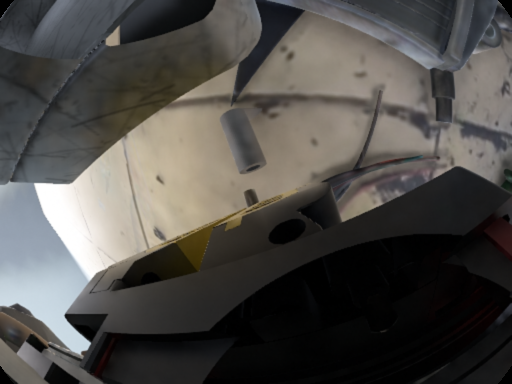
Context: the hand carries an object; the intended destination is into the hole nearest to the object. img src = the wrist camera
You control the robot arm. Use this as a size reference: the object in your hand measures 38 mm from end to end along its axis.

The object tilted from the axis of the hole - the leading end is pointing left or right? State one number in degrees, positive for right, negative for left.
2

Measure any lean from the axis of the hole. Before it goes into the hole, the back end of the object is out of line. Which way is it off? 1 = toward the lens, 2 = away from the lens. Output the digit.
1

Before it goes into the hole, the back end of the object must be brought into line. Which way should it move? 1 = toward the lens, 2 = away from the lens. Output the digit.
2

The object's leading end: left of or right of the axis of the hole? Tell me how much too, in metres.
left, 0.0065 m

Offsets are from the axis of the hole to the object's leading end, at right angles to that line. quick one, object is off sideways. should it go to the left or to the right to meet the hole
to the right
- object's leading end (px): [249, 191]
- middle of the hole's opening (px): [253, 168]
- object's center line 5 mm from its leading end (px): [251, 200]
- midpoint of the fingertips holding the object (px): [257, 216]
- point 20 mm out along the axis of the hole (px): [267, 203]
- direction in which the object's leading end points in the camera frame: [-0.31, -0.90, 0.30]
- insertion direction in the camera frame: [-0.36, -0.92, 0.14]
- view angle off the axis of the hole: 76°

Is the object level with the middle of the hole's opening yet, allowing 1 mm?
no
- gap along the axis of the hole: 0.0109 m
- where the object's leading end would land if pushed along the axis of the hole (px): [241, 172]
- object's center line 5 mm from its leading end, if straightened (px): [252, 200]
